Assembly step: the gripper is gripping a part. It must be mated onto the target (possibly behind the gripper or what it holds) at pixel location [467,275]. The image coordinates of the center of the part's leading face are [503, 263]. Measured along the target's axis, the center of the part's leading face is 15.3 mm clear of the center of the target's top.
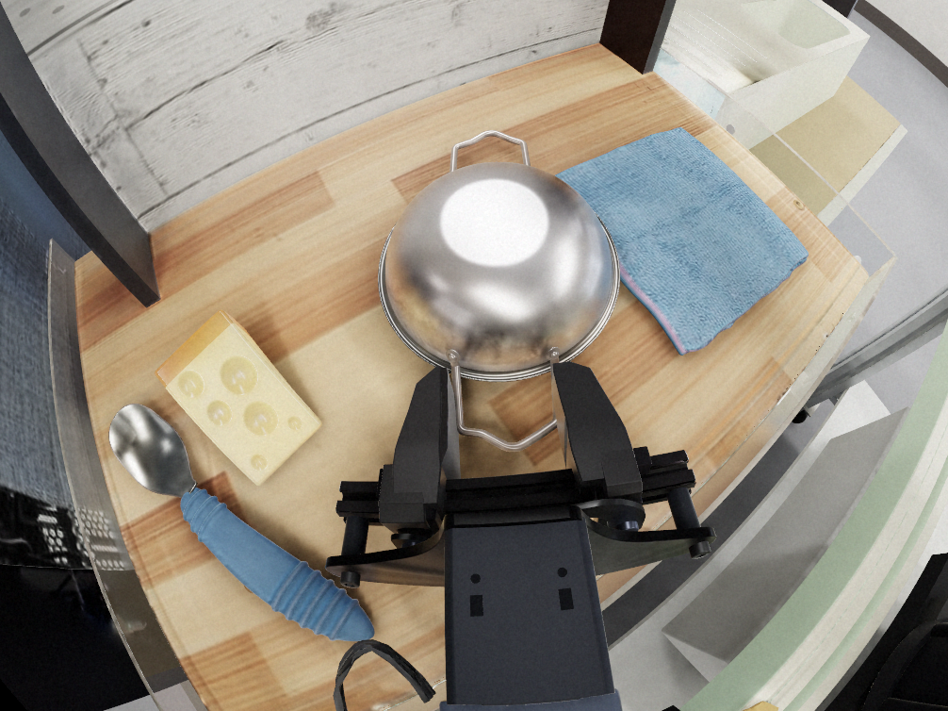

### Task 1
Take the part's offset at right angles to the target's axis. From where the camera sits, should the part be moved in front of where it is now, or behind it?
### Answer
behind

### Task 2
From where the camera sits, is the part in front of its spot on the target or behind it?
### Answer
in front

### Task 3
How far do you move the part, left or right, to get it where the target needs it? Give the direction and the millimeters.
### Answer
15 mm left

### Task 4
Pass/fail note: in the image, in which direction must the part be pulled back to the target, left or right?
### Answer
Left

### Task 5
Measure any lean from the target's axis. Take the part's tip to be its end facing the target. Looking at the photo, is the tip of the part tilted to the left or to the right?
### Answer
To the right.

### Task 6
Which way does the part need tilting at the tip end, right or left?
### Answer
Left

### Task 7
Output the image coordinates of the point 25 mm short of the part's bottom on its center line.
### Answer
[501, 225]

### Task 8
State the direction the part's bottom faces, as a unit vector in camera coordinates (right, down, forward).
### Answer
[0.00, 0.54, 0.84]

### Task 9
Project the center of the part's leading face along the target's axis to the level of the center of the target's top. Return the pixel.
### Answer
[501, 282]

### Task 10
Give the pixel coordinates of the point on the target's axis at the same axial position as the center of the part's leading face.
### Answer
[466, 256]
